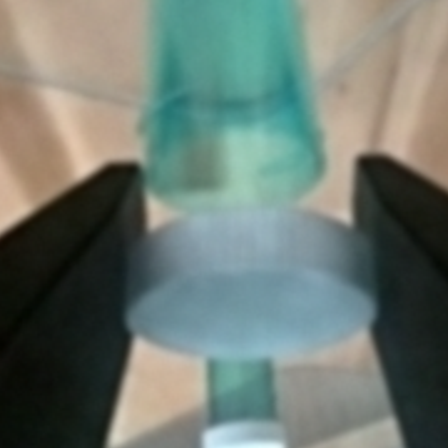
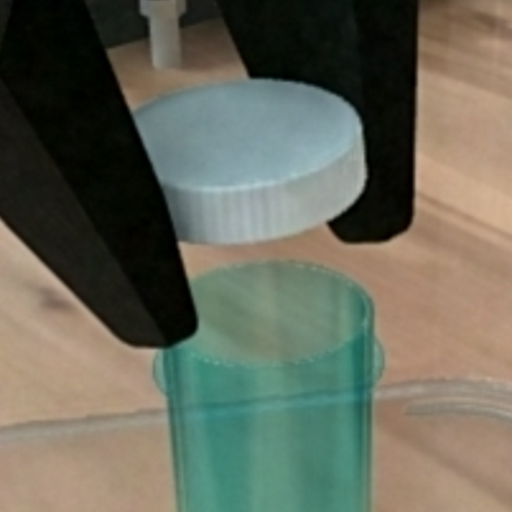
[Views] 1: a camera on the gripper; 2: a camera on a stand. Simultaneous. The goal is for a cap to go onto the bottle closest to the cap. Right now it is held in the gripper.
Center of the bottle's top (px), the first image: (236, 177)
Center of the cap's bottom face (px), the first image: (251, 260)
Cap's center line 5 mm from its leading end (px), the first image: (252, 306)
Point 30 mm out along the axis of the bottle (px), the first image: (255, 444)
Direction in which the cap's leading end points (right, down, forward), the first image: [-0.04, -0.76, 0.65]
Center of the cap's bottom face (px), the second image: (241, 185)
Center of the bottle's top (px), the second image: (267, 310)
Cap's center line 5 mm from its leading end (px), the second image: (235, 143)
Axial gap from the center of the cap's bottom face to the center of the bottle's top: 12.9 mm
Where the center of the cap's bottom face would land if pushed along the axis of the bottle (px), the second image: (246, 290)
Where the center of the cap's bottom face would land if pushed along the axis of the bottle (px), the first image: (242, 157)

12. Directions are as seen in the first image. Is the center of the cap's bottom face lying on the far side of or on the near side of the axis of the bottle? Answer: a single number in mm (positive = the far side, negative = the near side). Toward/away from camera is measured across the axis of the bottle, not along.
-4.8

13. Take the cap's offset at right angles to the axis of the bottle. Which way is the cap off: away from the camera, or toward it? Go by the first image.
toward

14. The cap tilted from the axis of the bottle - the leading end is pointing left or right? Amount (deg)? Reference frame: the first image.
Right, 3°

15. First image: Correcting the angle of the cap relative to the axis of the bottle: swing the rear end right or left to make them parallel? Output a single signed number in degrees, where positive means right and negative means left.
3

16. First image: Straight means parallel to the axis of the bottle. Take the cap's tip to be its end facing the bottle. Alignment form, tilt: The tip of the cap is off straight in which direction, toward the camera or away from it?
The tip is off straight by 2° away from the camera.

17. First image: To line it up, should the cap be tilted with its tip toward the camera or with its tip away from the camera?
Tilt it 2° with its tip toward the camera.
